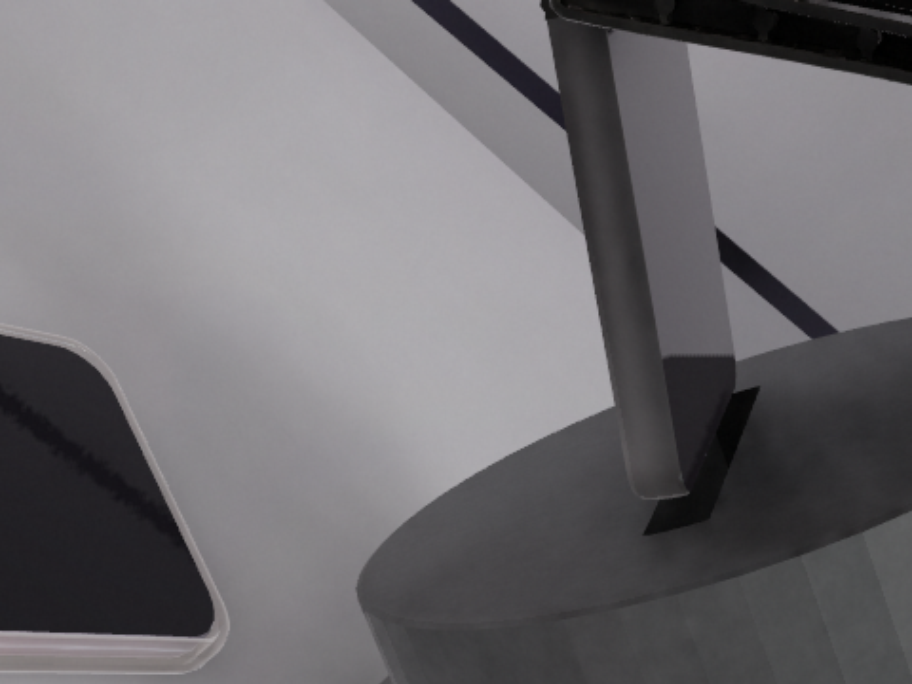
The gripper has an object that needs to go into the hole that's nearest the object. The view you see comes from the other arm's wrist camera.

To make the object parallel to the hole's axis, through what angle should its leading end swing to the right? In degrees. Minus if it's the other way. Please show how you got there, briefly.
Leading end at [691, 441]
50 mm back along its center line: [645, 164]
If it were straight, that would be at [595, 178]
The difference has a component of 51.9 px to the right
At about 6.1 px/mm, that's 51.9 / 6.1 = 8.5 mm
Its tail end leans asin(8.5 / 50) = 10° that way, so its leading end points to the left
Answer: 10

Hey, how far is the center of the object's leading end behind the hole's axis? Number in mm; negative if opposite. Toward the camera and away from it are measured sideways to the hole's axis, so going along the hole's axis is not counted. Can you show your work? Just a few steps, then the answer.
Leading end at [691, 441], hole at [707, 453]
Gap along the axis ≈ 3.0 mm
Pushed straight in, it lands at [696, 456]
Its miss has a component of 0.5 px away from the viewer
Scale that way ≈ 1.42 px/mm
Offset = 0.5 / 1.42 = 0.4 mm
Answer: 0.4

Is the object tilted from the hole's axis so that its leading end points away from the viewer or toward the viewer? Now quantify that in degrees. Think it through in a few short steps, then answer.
If it were straight, the object would be seen about 76° from end-on
It's seen about 74° from end-on
Its tail end leans 76 - 74 = 2° toward the viewer, so its leading end points away from the viewer
Answer: away, 2°

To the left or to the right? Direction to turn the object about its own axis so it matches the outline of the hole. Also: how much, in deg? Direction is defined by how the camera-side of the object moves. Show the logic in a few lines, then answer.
Across its leading end, its midline runs from [667, 444] to [715, 438]
Matched to the hole, that would run from [667, 444] to [715, 438]
So it's rolled about 0°
Answer: 0°
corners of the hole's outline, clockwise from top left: [705, 401], [761, 384], [709, 520], [641, 538]
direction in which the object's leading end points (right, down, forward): [0.24, 0.93, 0.28]
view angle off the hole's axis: 75°
